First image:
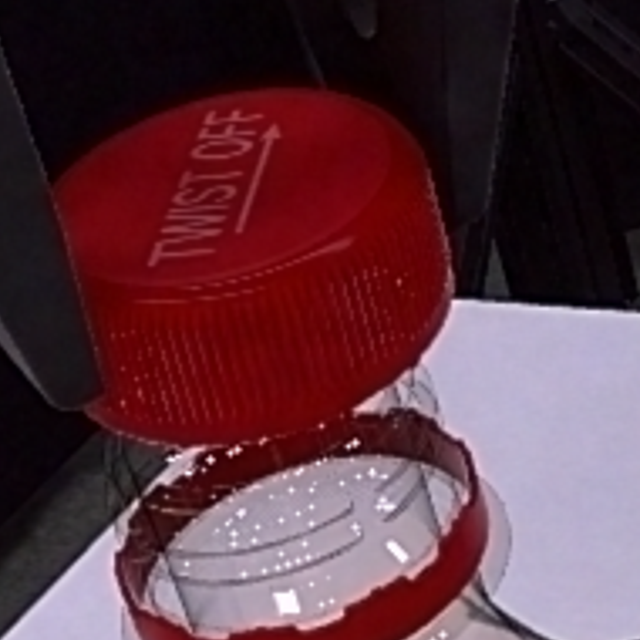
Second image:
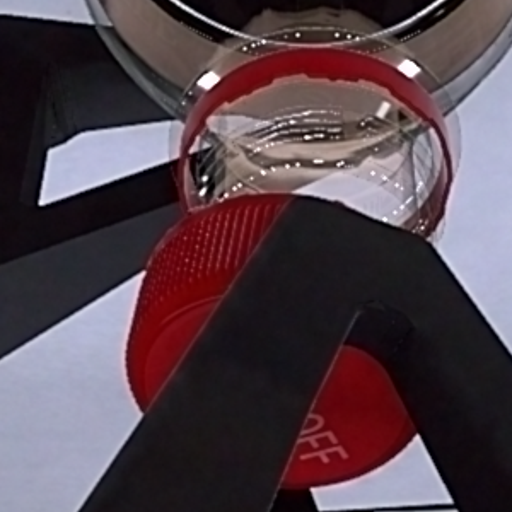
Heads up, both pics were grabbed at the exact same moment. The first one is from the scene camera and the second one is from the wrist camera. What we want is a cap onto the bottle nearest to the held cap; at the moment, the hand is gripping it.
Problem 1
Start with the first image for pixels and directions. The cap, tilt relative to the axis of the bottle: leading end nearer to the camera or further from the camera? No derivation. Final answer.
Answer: further
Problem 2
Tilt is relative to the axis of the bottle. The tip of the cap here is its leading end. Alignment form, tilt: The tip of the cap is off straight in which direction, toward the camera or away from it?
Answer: The tip is off straight by 6.8° away from the camera.
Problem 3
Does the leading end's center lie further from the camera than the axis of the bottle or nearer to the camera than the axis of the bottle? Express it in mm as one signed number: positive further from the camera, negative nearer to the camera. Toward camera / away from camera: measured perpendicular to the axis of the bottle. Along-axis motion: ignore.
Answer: -1.7
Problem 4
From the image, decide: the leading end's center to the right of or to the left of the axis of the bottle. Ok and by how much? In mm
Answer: 2.4 mm right
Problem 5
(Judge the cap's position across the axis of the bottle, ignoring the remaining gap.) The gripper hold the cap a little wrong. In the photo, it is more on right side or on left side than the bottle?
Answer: Right side
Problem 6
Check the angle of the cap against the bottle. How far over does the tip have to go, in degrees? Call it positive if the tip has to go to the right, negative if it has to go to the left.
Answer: +2.6°
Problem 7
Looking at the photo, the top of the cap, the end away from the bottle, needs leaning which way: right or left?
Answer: left
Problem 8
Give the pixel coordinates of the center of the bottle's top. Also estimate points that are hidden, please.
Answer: (252,399)
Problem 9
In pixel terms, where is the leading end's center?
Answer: (258,322)
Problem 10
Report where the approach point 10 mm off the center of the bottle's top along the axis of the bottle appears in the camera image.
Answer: (213,289)
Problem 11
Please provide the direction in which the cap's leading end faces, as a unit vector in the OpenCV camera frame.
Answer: [0.21, 0.80, 0.56]
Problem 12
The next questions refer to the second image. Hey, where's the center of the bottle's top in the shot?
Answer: (316,253)
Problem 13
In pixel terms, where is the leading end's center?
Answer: (289,305)
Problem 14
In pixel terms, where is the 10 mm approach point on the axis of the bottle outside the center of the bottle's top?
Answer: (318,322)
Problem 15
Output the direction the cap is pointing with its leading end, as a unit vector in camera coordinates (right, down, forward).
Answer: [0.14, -0.64, 0.76]
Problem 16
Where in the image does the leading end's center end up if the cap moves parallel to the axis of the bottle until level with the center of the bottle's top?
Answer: (289,258)
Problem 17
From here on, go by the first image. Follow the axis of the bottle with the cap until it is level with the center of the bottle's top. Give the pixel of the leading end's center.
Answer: (285,399)
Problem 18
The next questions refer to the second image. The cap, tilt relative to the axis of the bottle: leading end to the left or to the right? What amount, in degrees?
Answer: 6.8° right
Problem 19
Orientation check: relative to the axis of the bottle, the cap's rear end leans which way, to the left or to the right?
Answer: left
